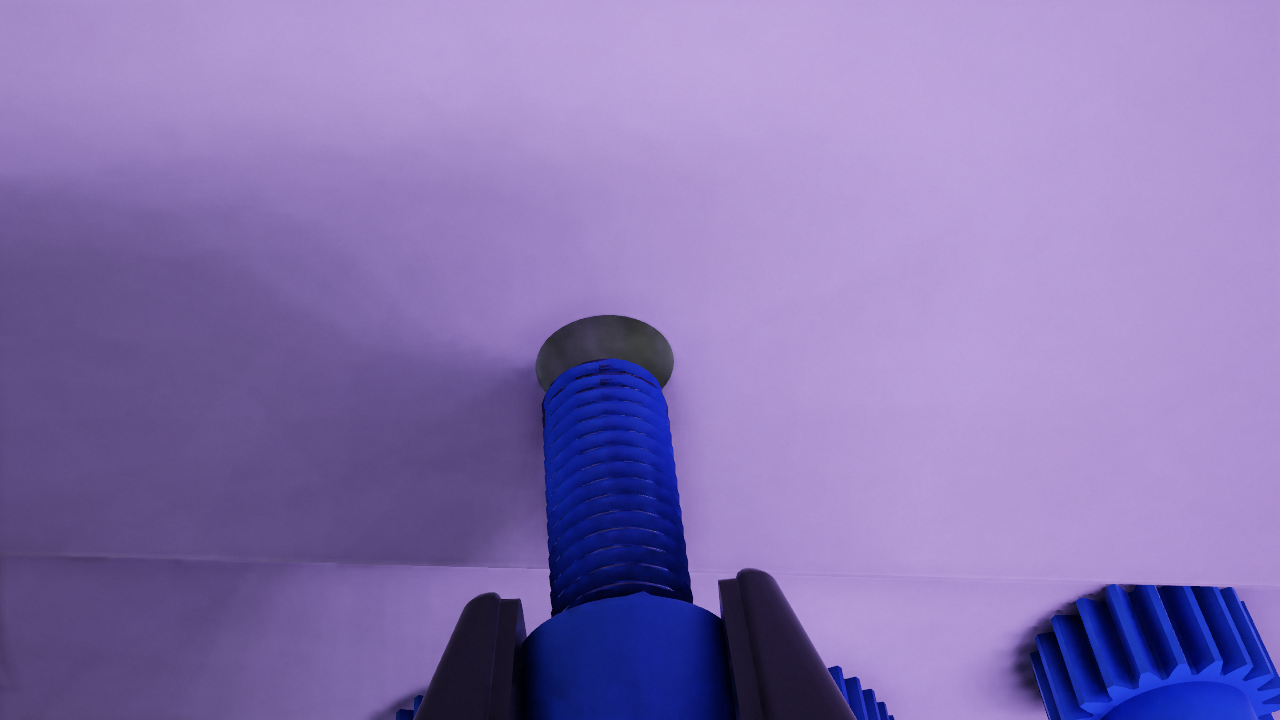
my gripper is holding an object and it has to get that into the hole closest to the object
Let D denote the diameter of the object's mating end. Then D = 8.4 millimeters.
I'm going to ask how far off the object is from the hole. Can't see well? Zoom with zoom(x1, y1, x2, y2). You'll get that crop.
zoom(230, 10, 940, 720)
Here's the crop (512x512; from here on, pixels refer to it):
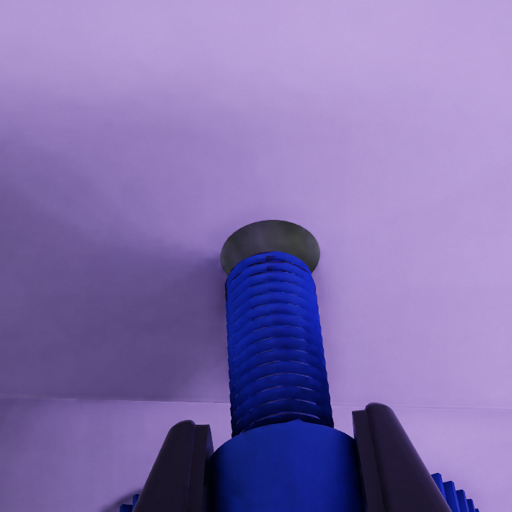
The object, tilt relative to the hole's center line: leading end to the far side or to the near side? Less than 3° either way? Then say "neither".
neither
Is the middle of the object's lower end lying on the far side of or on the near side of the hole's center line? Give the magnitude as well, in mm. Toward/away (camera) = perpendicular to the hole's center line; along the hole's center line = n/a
far side, 1.9 mm
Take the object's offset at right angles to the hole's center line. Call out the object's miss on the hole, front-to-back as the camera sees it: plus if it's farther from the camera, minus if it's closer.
+1.9 mm
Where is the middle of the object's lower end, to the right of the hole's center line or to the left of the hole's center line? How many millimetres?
left, 0.2 mm
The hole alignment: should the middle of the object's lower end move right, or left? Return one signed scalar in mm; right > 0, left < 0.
0.2
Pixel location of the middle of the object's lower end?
(270, 283)
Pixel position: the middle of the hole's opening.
(270, 257)
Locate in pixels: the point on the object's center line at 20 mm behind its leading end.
(286, 467)
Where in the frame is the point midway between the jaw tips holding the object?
(295, 474)
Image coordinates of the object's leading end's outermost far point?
(272, 314)
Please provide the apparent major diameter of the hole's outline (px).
98 px
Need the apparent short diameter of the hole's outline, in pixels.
69 px
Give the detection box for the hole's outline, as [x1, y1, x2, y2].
[221, 221, 319, 290]
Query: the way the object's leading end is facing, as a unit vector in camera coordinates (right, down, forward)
[-0.08, -0.69, 0.72]
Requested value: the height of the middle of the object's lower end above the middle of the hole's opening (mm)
1.5 mm
